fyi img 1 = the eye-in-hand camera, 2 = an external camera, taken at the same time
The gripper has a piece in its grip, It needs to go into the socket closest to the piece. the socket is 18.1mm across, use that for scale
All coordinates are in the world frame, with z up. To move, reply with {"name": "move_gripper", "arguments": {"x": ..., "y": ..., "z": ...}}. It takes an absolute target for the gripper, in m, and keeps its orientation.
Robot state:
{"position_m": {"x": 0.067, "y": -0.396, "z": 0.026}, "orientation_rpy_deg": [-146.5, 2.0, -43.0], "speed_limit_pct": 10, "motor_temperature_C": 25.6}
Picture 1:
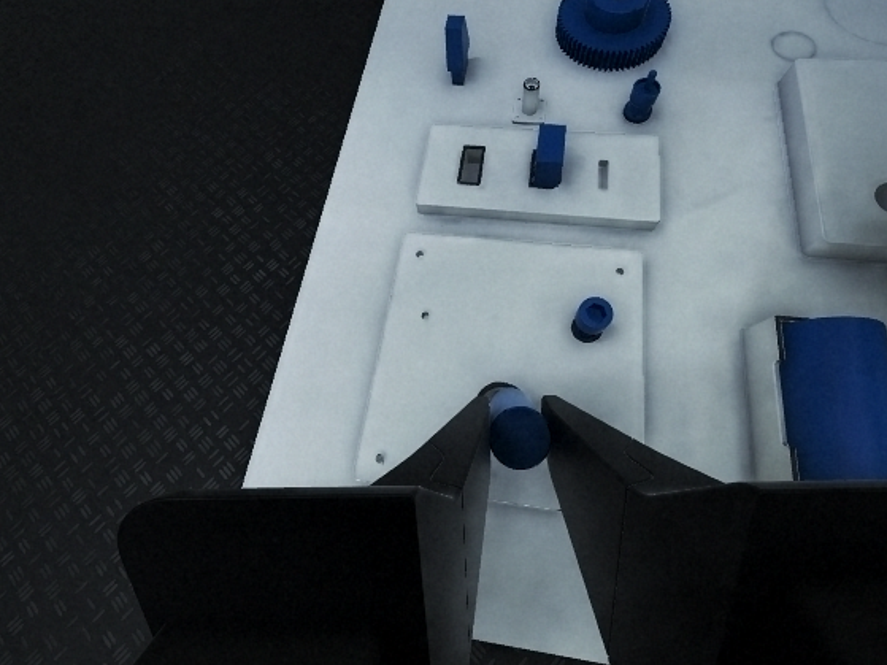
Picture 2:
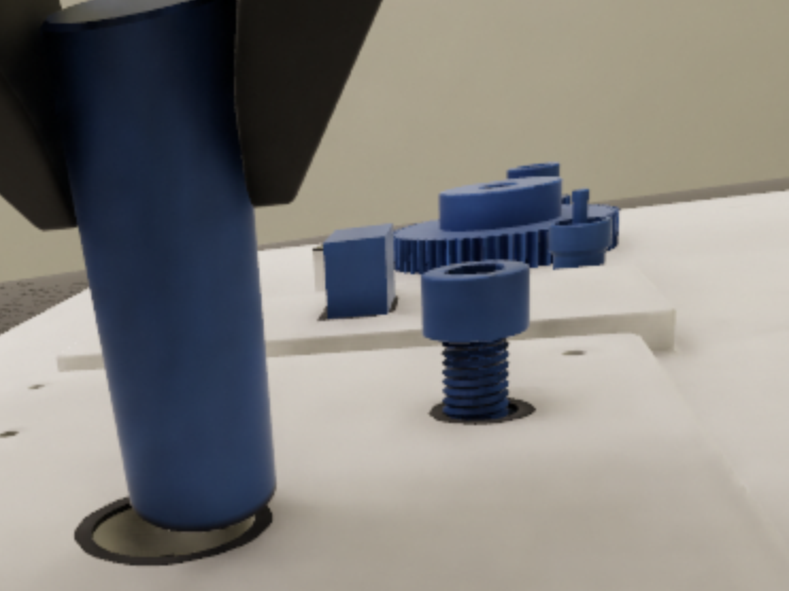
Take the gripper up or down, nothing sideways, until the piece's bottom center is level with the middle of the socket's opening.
{"name": "move_gripper", "arguments": {"x": 0.067, "y": -0.396, "z": 0.023}}
